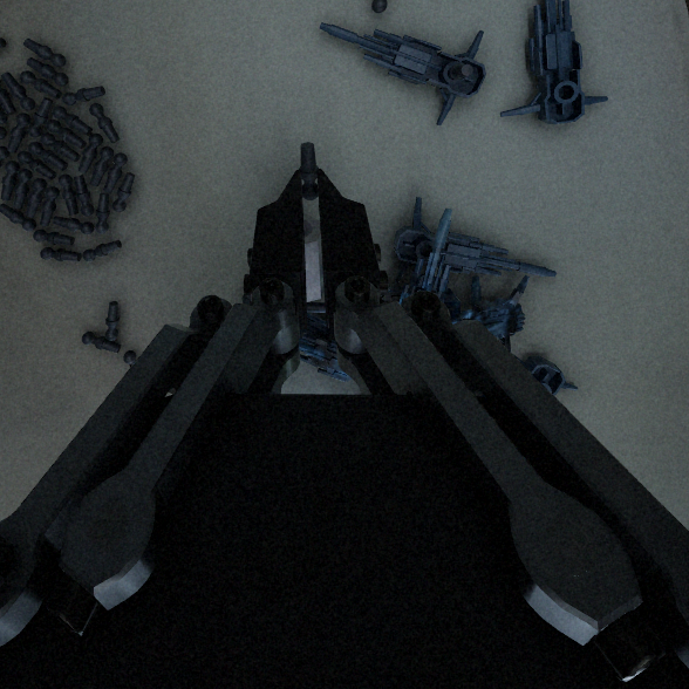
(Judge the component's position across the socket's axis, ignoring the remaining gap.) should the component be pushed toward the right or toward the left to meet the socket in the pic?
toward the left
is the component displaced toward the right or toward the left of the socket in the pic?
toward the right
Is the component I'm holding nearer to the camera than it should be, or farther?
It's nearer than it should be.
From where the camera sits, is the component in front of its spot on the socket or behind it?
in front
